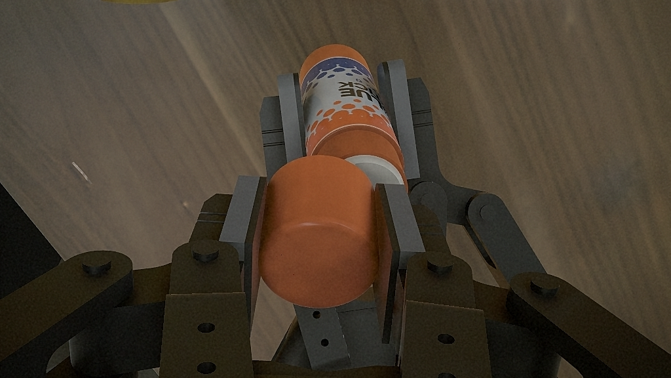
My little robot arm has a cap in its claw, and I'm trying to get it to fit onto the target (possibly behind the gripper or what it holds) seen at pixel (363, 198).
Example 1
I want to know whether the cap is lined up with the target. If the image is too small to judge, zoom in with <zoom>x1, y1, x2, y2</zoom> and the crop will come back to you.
<zoom>160, 10, 500, 350</zoom>
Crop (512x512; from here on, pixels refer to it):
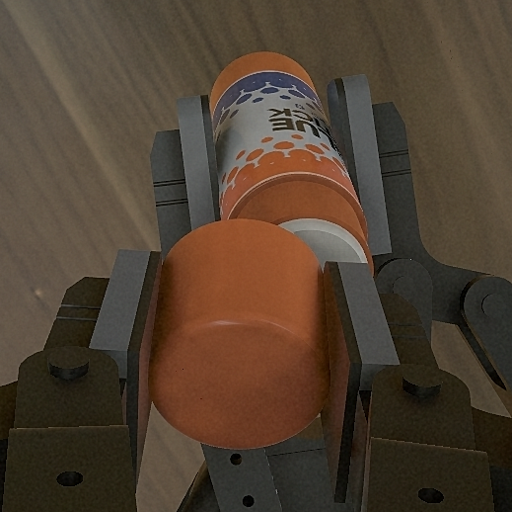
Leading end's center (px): (241,286)
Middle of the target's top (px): (307,283)
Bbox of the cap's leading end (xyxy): [159, 218, 324, 348]
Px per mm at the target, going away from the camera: 4.9
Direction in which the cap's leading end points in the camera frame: [0.00, -0.60, 0.80]
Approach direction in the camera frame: [-0.09, -0.47, 0.88]
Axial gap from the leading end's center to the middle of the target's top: 9 mm
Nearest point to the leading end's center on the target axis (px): (313,308)
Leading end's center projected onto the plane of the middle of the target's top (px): (238,262)
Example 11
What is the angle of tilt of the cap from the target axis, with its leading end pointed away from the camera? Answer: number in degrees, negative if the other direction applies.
-8
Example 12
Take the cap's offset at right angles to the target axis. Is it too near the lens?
Yes
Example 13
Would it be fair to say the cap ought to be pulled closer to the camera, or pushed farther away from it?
pushed
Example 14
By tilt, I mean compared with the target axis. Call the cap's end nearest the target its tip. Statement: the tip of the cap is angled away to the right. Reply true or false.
true
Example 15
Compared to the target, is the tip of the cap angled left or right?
Right.
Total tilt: 10°
